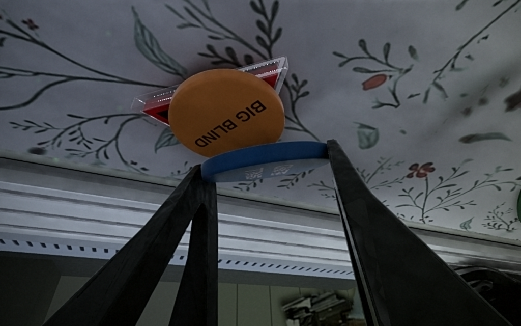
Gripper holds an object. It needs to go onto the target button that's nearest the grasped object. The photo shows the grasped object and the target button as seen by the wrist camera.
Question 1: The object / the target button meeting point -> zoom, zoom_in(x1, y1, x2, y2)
zoom_in(140, 0, 440, 300)
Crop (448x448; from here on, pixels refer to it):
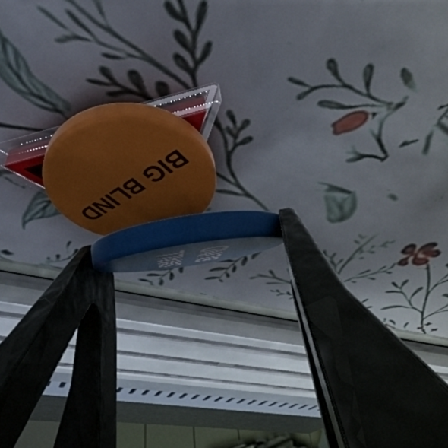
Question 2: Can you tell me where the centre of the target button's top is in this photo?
[130, 188]
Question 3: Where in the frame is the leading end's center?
[187, 235]
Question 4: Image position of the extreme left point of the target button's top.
[43, 188]
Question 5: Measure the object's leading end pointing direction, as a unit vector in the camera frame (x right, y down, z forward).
[-0.14, -0.98, 0.15]
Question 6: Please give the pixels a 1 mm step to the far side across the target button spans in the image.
2.5
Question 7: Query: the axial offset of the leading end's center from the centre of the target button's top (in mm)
18.3 mm
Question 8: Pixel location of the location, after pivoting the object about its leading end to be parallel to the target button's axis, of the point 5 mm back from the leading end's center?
[187, 250]
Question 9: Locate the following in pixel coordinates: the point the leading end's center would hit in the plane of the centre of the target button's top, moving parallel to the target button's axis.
[183, 184]
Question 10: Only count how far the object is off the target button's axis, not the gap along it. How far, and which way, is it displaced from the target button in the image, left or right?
15.1 mm right
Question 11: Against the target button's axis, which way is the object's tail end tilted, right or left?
Right
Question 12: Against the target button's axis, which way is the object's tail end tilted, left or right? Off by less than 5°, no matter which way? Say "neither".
Right
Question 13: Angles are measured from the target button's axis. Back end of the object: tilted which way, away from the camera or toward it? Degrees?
Away from the camera, 28°
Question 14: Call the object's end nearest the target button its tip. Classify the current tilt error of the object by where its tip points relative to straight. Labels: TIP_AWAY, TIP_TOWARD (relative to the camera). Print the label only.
TIP_TOWARD
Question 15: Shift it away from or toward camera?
Away
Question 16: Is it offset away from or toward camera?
Toward
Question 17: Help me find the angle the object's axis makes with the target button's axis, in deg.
29°
